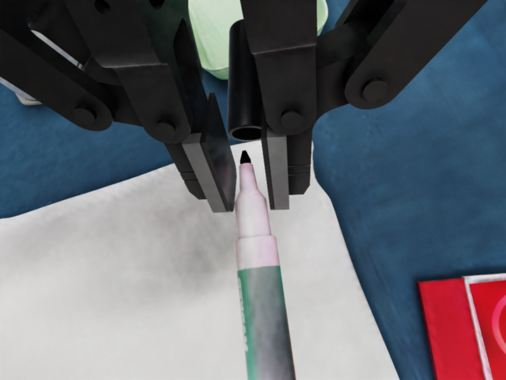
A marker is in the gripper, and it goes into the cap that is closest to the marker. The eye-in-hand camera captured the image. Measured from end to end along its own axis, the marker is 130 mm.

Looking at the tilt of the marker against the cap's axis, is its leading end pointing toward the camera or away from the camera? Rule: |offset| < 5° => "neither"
Away
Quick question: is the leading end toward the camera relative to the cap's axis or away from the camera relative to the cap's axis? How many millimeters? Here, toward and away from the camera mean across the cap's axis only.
Away, 6 mm
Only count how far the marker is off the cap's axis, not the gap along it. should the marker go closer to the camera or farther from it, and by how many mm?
closer to the camera, 6 mm
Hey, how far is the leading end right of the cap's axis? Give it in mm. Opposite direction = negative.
-2
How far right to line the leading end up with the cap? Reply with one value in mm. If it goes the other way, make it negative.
+2
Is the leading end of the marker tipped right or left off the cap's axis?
Left
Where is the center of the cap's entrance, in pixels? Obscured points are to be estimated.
x=248, y=134
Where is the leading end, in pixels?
x=244, y=151
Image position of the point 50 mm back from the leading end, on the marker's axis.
x=260, y=287
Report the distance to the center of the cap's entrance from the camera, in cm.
11.6 cm
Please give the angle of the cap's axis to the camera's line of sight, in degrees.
69°
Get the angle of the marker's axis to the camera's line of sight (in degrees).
65°
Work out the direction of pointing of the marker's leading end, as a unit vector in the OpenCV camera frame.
[-0.12, -0.94, 0.31]
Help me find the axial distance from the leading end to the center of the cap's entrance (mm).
4 mm
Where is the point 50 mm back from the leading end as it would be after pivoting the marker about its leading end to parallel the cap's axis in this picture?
x=246, y=287
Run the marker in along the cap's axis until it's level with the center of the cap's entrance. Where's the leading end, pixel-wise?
x=244, y=140
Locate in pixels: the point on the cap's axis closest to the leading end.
x=249, y=145
